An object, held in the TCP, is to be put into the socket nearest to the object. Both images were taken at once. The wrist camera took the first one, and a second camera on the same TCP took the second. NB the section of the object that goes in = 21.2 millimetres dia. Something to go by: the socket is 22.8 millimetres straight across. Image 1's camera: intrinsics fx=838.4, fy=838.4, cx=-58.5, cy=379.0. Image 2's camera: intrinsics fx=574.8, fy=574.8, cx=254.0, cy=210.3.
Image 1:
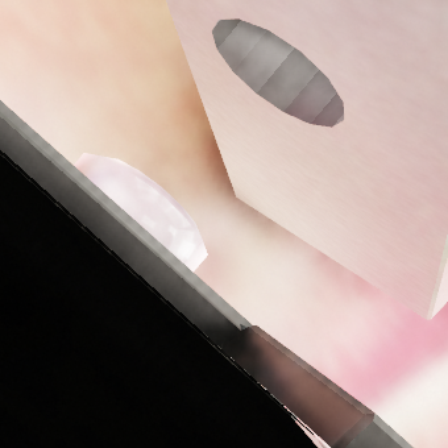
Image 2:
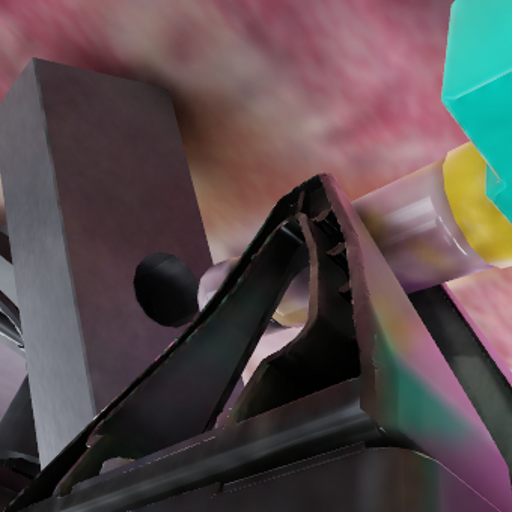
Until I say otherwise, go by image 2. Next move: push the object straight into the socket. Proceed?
Not yet. Tilt the object's rear end 3° toward the top of the picture and 2° further from the camera, pivoting on its leading end. Move the object 11.2 mm toward the top of the picture and 6.9 mm further from the camera. Then slide it straight in.
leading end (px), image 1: [150, 197]
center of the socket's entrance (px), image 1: [276, 74]
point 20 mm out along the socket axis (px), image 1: [181, 187]
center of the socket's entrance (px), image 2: [168, 289]
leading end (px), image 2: [228, 305]
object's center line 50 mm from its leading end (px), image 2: [394, 240]
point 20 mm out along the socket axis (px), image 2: [210, 264]
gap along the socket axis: 25.9 mm
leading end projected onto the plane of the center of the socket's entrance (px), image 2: [169, 333]
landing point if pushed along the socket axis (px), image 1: [286, 34]

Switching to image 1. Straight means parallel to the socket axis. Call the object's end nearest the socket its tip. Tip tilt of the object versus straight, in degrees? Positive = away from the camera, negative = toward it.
+4°

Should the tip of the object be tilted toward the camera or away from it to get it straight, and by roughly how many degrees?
Toward the camera, 4°
